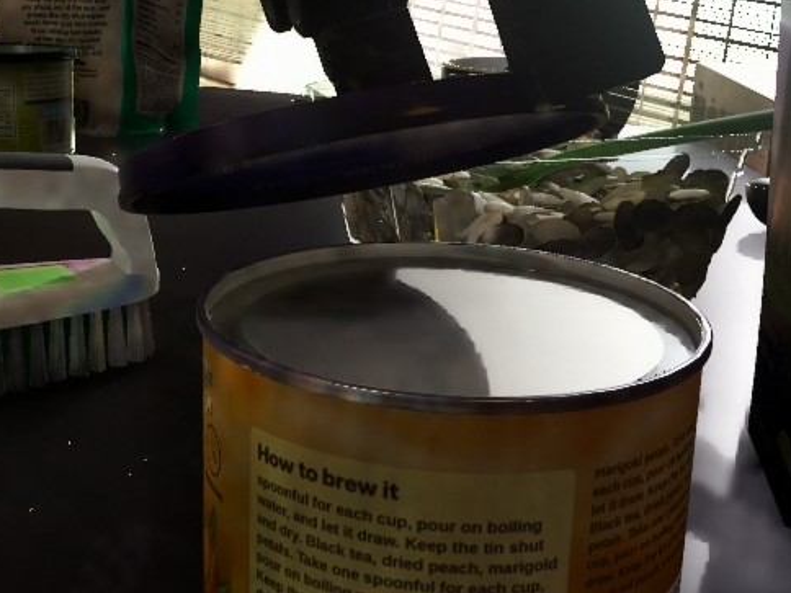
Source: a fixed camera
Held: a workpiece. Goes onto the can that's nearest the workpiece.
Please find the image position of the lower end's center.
(365, 169)
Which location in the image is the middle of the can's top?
(450, 301)
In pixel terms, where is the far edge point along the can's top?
(444, 240)
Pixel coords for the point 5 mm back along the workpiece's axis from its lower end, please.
(360, 143)
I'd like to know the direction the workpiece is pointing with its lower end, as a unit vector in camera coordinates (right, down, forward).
[0.18, 0.98, -0.08]
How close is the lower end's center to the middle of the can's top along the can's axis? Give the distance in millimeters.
19 mm
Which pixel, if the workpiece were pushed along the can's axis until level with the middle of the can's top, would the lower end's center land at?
(362, 271)
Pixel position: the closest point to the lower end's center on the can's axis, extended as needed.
(455, 191)
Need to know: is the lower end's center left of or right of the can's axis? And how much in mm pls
left, 16 mm
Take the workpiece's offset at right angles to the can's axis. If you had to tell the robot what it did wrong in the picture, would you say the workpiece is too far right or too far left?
I'd say it's too far left.
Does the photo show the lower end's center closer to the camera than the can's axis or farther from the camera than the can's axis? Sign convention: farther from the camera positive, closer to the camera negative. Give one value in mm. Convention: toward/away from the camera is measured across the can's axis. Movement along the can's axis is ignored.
+17
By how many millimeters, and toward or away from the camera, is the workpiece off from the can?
17 mm away from the camera.
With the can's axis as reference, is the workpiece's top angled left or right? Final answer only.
left
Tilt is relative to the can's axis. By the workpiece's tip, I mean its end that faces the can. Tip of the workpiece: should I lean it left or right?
Left.
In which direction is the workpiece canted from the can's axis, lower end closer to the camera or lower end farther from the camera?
closer
